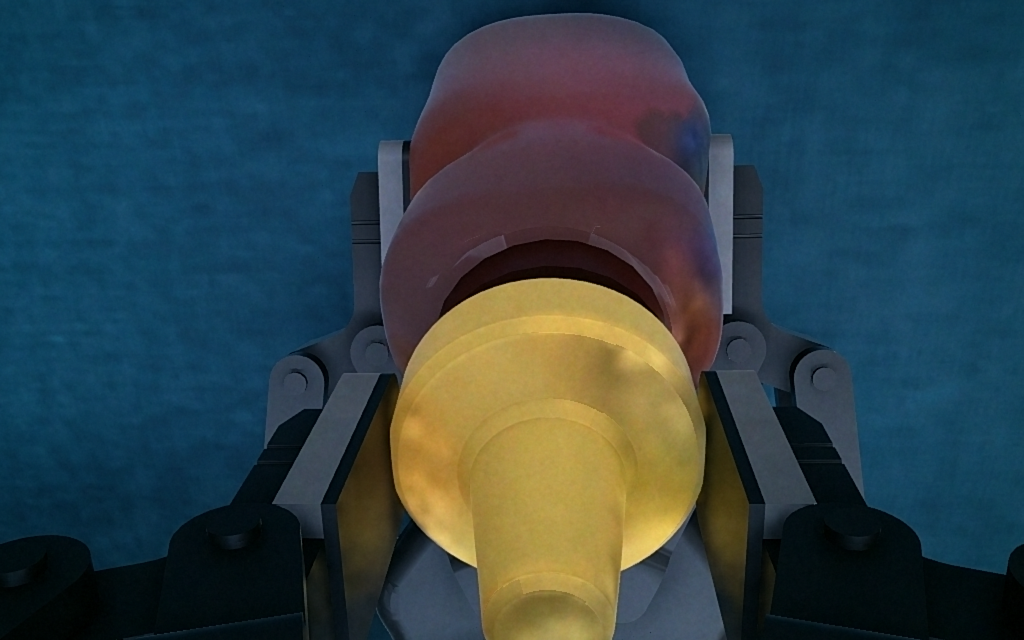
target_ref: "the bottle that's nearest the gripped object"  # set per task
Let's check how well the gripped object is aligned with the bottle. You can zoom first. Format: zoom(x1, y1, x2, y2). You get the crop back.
zoom(300, 40, 900, 640)
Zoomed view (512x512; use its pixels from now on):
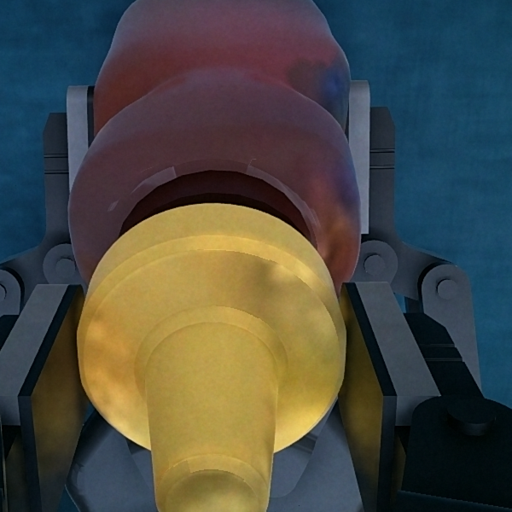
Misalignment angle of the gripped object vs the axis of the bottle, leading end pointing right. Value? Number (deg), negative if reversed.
-1
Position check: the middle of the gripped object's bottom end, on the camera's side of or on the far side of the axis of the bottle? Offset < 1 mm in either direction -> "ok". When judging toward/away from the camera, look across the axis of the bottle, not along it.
ok
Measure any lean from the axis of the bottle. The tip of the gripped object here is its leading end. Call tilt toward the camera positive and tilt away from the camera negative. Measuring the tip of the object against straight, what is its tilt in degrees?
-3°
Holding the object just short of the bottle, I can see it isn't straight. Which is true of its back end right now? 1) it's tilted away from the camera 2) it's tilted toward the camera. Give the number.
2
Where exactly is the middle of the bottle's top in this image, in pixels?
[214, 285]
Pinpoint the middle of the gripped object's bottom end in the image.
[211, 315]
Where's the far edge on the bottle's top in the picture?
[212, 368]
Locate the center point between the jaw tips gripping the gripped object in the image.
[211, 353]
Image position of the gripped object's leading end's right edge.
[338, 318]
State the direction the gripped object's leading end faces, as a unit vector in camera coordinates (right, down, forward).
[0.03, -0.46, 0.89]
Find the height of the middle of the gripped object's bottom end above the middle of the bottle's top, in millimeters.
10
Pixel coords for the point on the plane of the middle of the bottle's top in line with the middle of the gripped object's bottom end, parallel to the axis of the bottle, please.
[212, 284]
